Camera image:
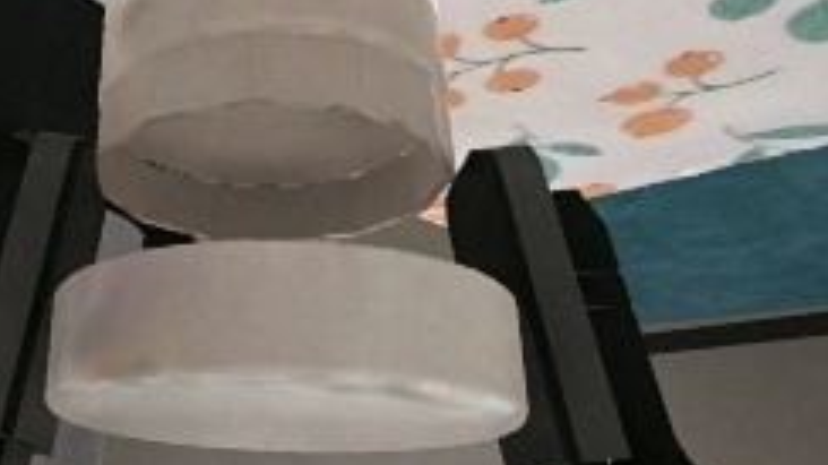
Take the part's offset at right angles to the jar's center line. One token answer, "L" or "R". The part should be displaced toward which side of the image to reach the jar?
L

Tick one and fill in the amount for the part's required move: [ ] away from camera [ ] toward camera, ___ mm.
Away from camera, 3.4 mm
